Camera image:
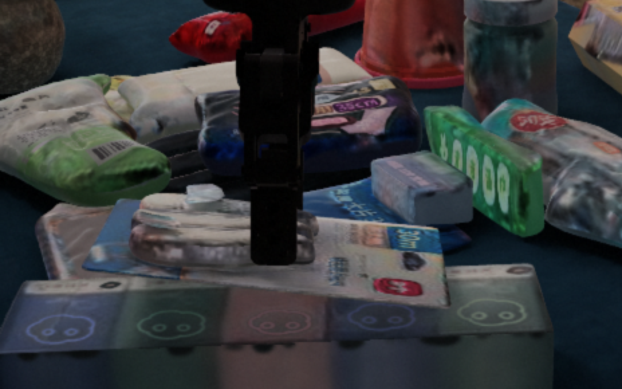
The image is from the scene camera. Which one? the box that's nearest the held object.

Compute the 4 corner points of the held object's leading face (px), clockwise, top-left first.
(119, 200), (438, 230), (451, 309), (73, 276)
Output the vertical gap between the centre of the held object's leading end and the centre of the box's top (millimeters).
28.3
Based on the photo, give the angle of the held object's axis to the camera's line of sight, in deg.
72
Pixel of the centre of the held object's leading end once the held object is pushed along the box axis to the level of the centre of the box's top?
(276, 300)
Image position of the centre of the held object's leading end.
(272, 251)
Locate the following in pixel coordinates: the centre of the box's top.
(276, 305)
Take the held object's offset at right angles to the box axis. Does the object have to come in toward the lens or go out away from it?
in
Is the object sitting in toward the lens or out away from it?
out
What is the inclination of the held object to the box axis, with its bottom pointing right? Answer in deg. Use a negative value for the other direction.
-9
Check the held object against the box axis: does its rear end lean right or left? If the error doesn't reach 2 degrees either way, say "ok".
right
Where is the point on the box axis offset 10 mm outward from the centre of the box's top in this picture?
(275, 287)
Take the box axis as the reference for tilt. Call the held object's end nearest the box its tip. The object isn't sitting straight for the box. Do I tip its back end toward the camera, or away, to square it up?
Toward
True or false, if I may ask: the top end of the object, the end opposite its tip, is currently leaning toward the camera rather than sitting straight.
False
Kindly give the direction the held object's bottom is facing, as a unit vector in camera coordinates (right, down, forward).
[-0.11, 0.96, 0.26]
